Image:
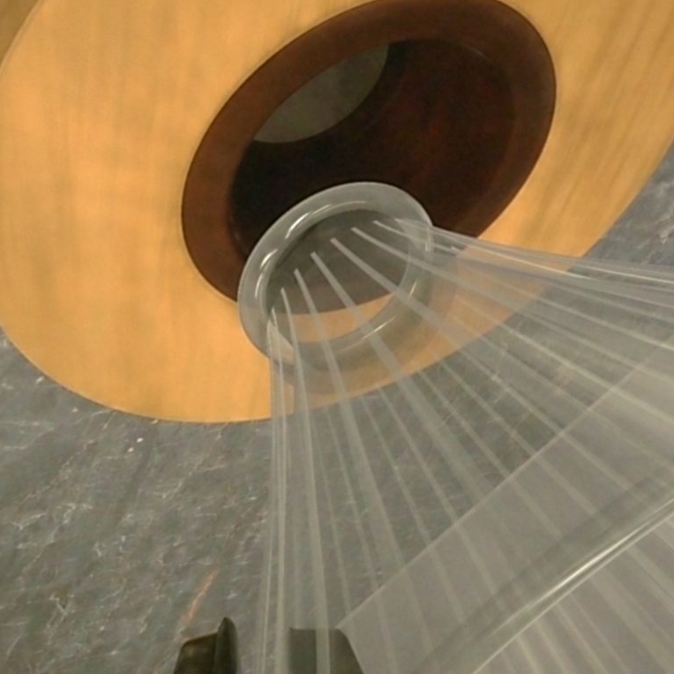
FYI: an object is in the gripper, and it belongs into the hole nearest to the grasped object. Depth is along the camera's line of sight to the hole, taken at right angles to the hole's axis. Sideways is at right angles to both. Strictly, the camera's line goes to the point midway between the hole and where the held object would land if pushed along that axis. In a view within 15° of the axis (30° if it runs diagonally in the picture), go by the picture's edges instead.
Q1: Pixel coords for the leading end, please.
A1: x=335, y=273
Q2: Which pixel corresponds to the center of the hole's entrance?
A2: x=376, y=173
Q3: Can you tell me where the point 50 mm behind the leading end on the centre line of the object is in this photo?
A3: x=529, y=513
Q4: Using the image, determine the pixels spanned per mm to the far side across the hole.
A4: 4.3
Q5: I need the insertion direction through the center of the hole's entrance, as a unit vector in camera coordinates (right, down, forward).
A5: [-0.35, -0.66, 0.66]
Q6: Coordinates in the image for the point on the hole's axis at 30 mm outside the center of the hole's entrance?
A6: x=476, y=318
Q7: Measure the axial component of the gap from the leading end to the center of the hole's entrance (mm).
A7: 5.3 mm
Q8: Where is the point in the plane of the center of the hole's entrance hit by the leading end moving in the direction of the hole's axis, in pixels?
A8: x=321, y=250
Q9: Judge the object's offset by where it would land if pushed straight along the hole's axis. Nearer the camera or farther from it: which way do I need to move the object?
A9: Nearer the camera.
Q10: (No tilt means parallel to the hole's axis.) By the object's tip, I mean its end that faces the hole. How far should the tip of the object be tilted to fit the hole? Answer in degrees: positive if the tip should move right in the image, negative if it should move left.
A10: +7°
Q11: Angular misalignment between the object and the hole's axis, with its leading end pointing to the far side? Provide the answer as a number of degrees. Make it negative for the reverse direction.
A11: 8
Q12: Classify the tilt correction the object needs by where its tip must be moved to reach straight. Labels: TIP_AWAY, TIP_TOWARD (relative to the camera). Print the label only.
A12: TIP_TOWARD
